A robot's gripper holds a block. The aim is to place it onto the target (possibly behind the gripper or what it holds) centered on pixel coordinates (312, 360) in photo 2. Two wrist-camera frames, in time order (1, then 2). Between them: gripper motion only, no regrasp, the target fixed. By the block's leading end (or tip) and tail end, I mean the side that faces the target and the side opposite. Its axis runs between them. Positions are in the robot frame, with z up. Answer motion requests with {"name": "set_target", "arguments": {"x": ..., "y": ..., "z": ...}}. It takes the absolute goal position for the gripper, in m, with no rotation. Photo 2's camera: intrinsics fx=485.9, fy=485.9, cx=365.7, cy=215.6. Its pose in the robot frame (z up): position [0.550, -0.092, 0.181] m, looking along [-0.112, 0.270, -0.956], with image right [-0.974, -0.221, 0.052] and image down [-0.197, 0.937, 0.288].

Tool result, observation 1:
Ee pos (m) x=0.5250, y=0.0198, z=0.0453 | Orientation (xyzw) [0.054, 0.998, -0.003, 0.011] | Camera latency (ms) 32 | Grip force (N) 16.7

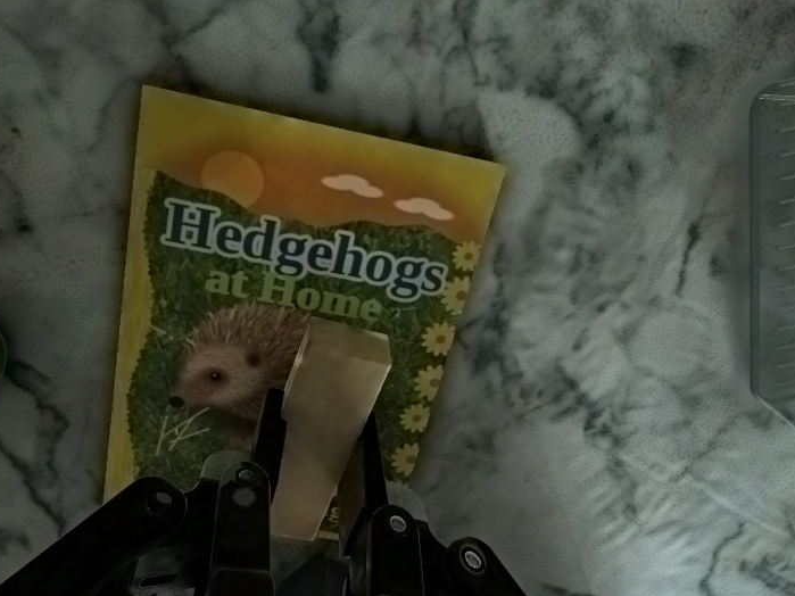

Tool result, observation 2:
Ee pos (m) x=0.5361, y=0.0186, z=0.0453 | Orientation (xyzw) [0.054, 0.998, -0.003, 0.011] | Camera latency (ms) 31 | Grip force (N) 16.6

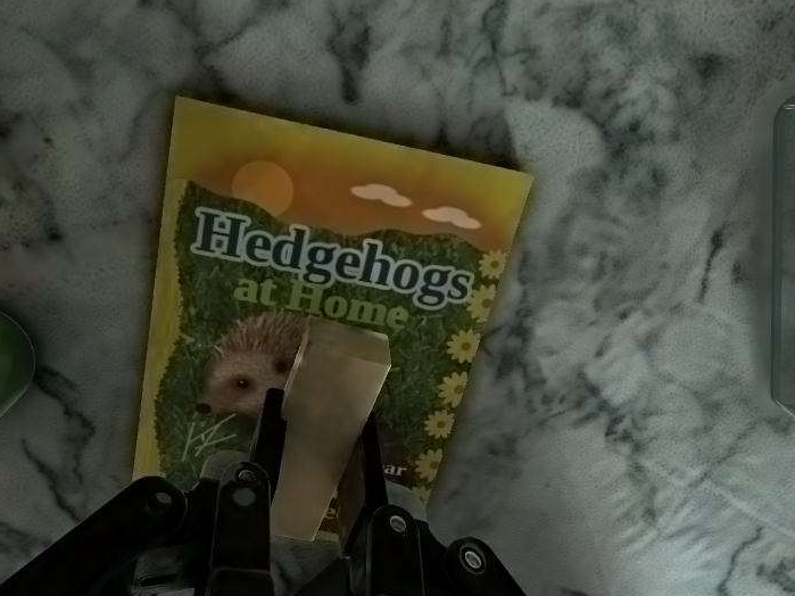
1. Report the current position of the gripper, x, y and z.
x=0.5361, y=0.0186, z=0.0453

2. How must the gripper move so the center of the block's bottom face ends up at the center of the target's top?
{"name": "set_target", "arguments": {"x": 0.5378, "y": 0.0215, "z": 0.0097}}

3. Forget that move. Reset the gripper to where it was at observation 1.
{"name": "set_target", "arguments": {"x": 0.5250, "y": 0.0198, "z": 0.0453}}
